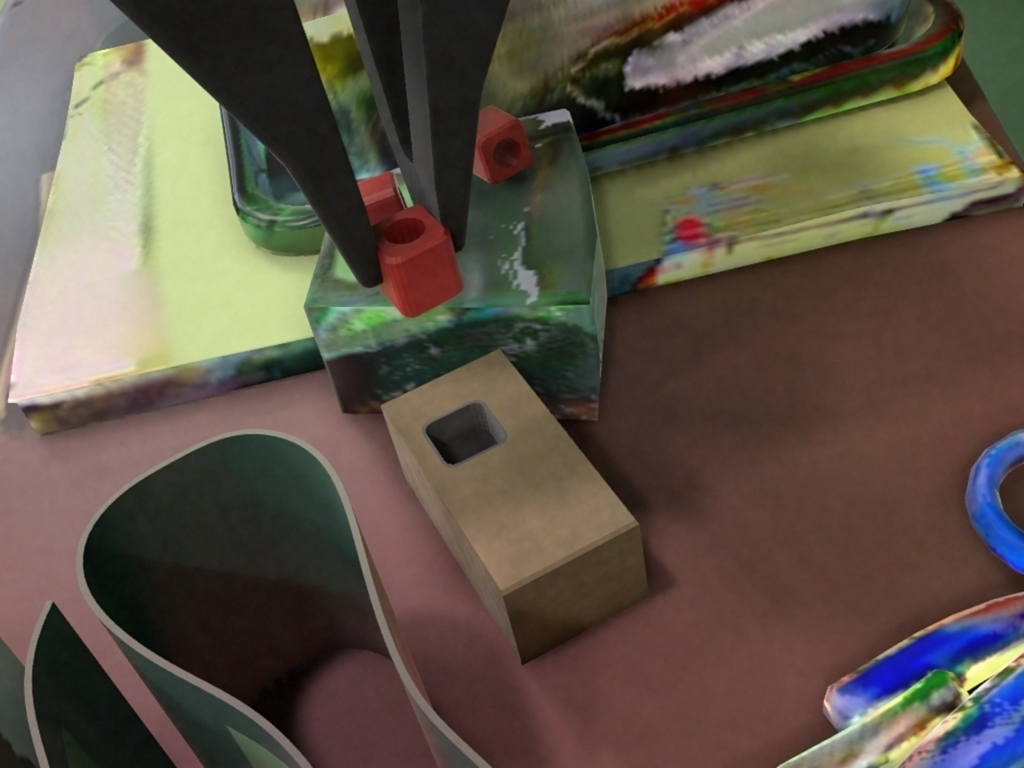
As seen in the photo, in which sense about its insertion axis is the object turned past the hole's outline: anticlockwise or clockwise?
anticlockwise

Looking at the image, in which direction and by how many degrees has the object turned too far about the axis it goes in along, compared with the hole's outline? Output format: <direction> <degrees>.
counterclockwise 3
